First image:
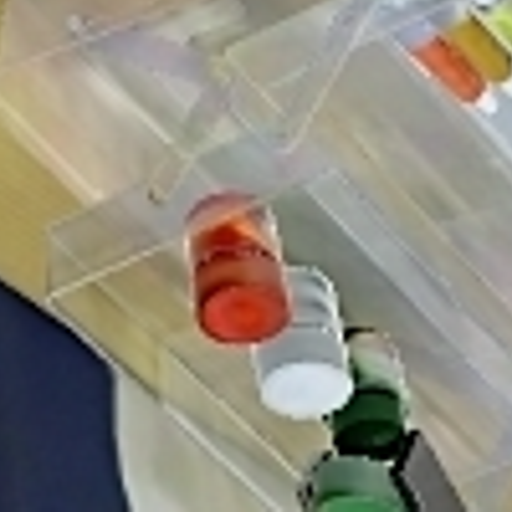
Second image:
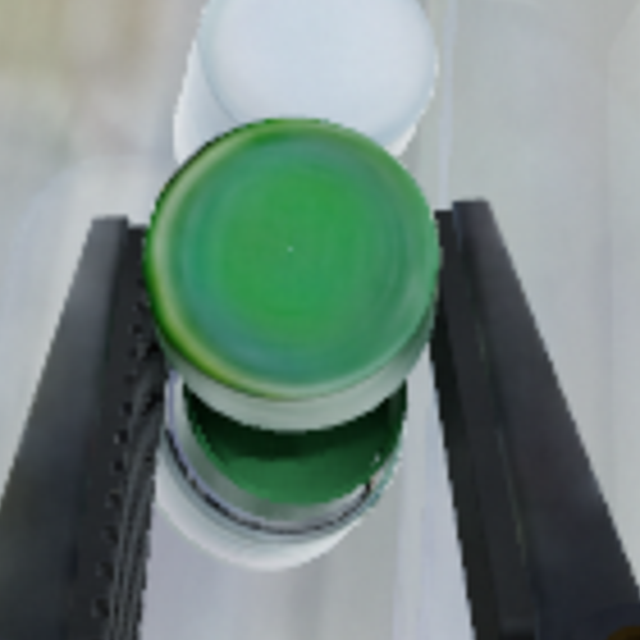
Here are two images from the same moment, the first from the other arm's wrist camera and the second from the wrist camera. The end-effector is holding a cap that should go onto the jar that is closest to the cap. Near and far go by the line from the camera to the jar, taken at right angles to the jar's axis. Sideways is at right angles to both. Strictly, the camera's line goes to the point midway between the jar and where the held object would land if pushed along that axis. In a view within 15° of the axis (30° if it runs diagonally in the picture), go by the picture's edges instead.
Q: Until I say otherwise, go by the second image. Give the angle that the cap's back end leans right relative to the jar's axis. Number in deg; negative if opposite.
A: -11
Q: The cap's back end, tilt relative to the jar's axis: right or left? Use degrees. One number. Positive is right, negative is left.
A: -11
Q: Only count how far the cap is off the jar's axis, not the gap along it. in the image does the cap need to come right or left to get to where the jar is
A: right
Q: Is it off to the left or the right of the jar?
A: left
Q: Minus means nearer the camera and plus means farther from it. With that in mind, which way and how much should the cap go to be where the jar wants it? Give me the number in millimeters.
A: -5.3 mm
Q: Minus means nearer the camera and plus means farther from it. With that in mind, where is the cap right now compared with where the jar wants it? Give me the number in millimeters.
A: +5.3 mm
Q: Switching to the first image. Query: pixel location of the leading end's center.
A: [362, 478]
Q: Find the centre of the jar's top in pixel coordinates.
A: [371, 441]
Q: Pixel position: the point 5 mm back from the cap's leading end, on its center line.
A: [363, 495]
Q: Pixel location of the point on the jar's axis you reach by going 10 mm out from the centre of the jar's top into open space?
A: [378, 473]
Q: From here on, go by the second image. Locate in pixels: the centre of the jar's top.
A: [296, 385]
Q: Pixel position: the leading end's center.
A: [293, 286]
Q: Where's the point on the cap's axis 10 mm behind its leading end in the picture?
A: [290, 254]
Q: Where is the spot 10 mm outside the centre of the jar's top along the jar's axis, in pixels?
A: [311, 362]
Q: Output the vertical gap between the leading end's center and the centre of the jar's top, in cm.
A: 1.37 cm
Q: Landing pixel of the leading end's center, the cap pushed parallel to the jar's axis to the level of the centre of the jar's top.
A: [274, 322]
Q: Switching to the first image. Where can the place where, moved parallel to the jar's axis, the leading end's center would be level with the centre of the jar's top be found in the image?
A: [353, 435]
